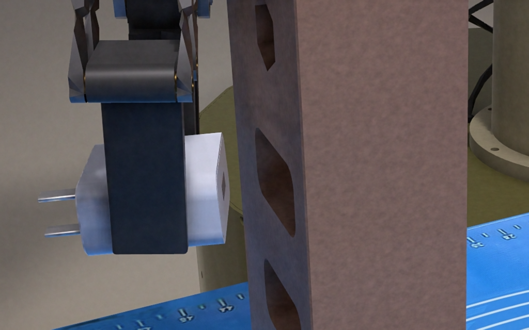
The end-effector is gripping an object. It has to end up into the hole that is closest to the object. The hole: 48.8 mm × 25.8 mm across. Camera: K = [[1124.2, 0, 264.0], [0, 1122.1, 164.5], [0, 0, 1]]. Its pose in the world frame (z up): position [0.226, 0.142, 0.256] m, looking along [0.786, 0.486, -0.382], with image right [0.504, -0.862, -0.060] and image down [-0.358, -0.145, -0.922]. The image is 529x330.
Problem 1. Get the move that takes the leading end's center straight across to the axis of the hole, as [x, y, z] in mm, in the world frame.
[-1.8, -1.8, 0.2]

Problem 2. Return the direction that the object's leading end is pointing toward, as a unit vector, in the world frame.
[0.49, -0.87, 0.04]

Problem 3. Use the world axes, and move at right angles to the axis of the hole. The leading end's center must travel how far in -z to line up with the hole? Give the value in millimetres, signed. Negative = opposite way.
-0.2

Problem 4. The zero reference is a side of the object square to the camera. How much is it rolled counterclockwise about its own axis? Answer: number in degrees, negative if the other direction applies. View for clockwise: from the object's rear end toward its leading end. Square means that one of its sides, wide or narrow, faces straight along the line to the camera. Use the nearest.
-22.6

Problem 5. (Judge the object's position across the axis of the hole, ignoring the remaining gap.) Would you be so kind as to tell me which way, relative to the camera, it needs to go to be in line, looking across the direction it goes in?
Toward the camera

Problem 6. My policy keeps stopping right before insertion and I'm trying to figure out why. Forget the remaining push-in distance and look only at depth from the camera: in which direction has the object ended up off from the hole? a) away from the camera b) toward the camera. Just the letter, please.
a

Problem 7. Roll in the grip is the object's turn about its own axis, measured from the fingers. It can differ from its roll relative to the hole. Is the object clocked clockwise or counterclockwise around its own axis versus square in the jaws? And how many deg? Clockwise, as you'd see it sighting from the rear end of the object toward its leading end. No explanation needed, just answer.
clockwise, 0.7°

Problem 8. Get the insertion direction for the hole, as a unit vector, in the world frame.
[0.71, -0.70, 0.00]

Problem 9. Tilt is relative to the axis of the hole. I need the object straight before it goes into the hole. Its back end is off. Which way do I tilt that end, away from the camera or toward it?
Toward the camera.

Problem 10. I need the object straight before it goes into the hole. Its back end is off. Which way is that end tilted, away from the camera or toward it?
Away from the camera.

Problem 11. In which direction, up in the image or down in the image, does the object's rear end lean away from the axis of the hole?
up

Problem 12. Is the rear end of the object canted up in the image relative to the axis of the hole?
yes

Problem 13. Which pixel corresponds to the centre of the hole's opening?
[274, 180]

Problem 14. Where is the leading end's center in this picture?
[223, 185]

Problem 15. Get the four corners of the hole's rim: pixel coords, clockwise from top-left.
[253, 121], [292, 171], [296, 244], [258, 188]

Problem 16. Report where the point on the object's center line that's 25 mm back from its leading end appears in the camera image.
[150, 192]

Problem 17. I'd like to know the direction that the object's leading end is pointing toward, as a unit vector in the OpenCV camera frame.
[0.99, -0.09, -0.05]

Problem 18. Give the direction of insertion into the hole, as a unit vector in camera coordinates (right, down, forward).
[0.96, -0.15, 0.21]

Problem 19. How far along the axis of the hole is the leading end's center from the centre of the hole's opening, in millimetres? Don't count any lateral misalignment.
16.8 mm

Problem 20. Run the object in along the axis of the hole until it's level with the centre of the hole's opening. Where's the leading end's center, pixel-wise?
[272, 178]

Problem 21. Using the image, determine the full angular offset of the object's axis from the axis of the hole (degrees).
15.7°
